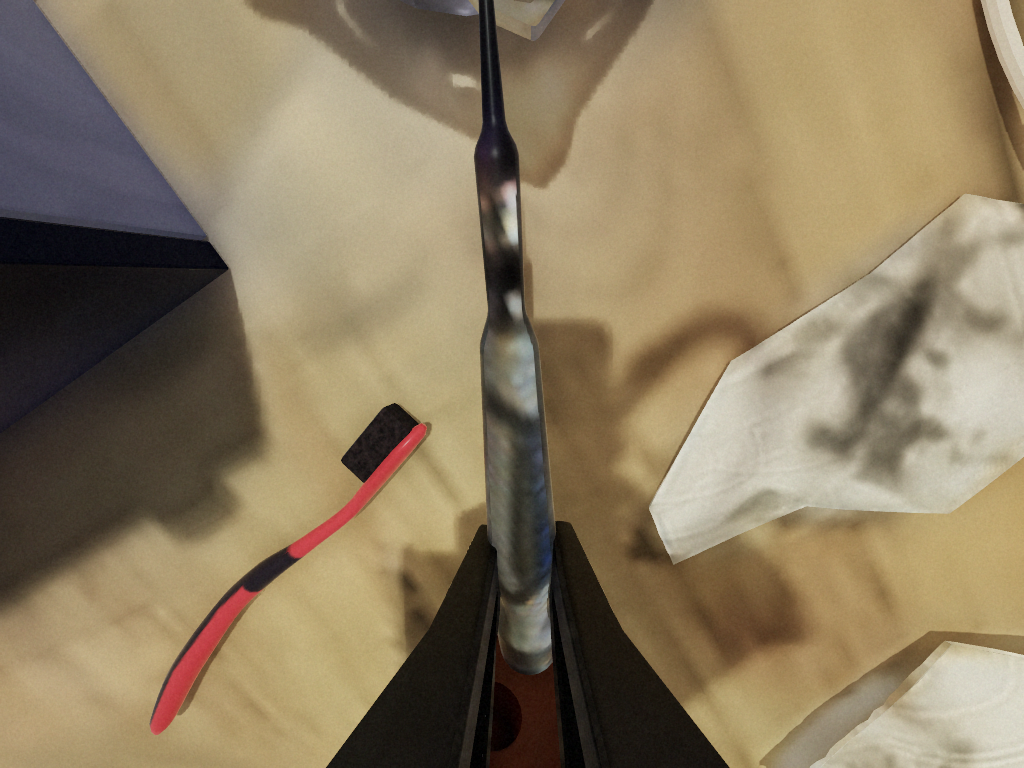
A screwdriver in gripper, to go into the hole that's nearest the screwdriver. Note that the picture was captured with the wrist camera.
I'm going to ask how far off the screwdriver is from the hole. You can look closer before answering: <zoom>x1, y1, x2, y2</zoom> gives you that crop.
<zoom>320, 378, 710, 768</zoom>
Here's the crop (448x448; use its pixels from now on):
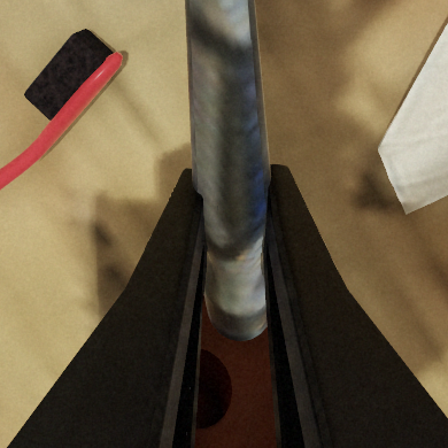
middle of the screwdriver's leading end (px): (239, 303)
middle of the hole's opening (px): (195, 385)
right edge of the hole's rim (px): (231, 398)
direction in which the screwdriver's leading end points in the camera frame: [0.06, 0.88, 0.47]
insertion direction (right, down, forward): [-0.18, 0.95, 0.26]
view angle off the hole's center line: 34.7°
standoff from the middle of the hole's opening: 26.1 mm
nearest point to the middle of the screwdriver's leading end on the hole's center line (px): (212, 309)
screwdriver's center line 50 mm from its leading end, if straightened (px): (281, 133)
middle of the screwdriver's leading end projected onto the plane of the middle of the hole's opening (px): (221, 377)

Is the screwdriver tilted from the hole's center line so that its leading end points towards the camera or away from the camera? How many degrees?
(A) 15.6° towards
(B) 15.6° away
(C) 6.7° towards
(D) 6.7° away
B

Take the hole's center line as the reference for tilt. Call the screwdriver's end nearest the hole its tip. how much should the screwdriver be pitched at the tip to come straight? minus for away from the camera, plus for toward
+15.6°

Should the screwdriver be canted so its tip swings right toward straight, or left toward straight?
Left

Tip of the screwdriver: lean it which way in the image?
Left

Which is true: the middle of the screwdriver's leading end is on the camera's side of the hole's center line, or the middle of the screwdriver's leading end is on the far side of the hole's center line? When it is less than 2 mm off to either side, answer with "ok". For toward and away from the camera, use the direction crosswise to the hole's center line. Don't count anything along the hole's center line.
far side

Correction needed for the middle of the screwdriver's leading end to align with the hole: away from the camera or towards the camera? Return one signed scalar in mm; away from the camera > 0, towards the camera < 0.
-4.1
